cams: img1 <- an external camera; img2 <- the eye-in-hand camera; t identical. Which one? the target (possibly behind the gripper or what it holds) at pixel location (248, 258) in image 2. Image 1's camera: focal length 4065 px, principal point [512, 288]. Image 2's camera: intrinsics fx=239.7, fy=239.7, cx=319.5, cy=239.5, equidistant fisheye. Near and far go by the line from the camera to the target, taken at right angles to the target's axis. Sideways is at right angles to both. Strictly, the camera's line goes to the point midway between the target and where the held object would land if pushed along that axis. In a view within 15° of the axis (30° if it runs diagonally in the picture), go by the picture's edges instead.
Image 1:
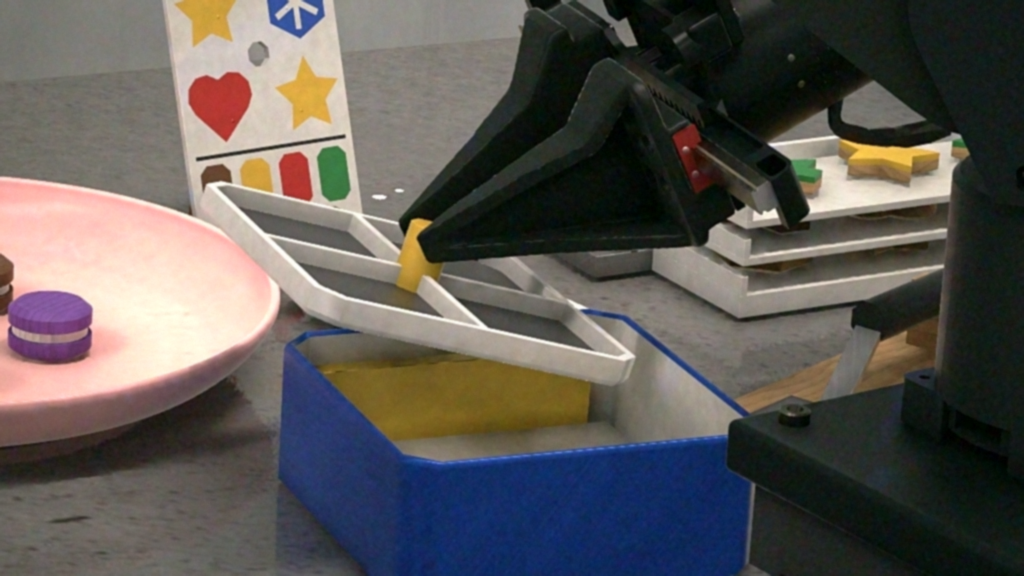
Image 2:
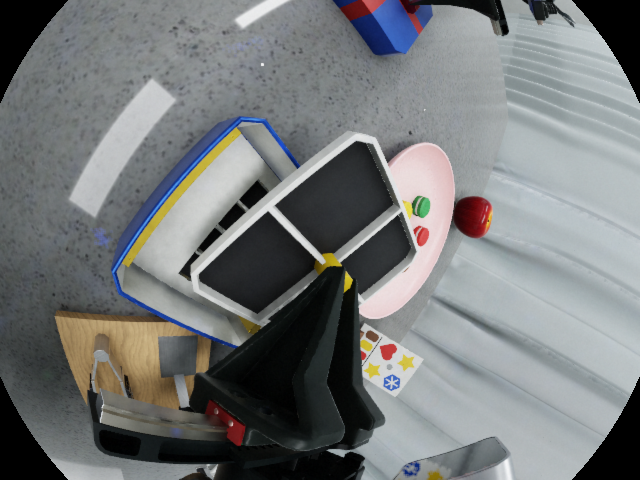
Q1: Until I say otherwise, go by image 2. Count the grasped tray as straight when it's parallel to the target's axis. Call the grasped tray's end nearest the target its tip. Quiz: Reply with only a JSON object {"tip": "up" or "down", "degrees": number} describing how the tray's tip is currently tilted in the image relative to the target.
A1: {"tip": "up", "degrees": 16}

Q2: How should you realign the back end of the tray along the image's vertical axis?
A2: Tilt it up

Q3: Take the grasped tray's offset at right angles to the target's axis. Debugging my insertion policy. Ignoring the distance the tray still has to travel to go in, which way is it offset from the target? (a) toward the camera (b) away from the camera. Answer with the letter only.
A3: b

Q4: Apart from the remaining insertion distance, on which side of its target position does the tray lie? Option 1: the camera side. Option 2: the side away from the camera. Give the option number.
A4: 2

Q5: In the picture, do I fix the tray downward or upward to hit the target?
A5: Fix it downward in the picture.
